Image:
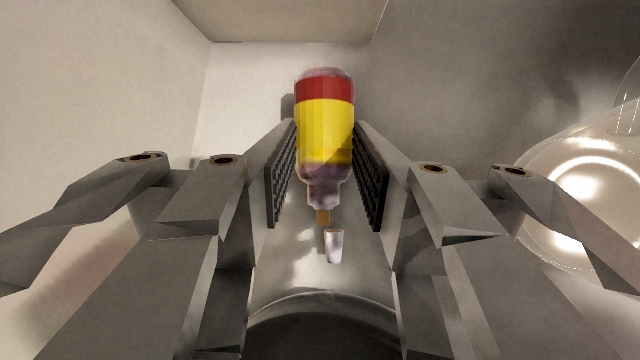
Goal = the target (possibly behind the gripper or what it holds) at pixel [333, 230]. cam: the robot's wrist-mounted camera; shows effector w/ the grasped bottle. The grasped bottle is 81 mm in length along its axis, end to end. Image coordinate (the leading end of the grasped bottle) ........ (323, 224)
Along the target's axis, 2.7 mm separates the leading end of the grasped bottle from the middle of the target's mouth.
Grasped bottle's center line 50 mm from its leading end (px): (323, 133)
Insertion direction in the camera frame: [0.00, 1.00, -0.01]
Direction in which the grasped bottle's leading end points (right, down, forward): [-0.01, 1.00, 0.01]
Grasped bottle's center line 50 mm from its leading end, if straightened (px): (323, 134)
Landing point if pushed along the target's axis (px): (323, 229)
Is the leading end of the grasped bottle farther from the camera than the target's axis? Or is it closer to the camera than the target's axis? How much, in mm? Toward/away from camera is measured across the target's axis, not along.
Can't tell exactly from this view: probably between 1 mm closer and 10 mm farther. A closer look or another angle would help.
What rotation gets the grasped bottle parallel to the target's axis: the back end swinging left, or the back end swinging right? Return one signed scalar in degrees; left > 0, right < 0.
0
